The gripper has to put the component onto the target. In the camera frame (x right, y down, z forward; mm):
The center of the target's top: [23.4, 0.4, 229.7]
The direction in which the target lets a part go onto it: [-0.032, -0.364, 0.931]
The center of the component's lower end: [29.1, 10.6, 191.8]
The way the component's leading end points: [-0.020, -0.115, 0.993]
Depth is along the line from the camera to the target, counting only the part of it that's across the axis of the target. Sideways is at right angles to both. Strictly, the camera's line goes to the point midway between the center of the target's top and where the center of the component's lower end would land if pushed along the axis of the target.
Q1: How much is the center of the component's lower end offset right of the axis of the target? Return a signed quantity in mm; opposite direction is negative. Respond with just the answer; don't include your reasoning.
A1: 5.7

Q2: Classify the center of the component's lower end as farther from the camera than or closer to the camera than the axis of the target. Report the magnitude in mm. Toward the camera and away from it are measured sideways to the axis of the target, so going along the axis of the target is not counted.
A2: Closer, 2.4 mm

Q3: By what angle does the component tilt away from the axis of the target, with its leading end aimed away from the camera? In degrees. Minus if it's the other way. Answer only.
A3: 14
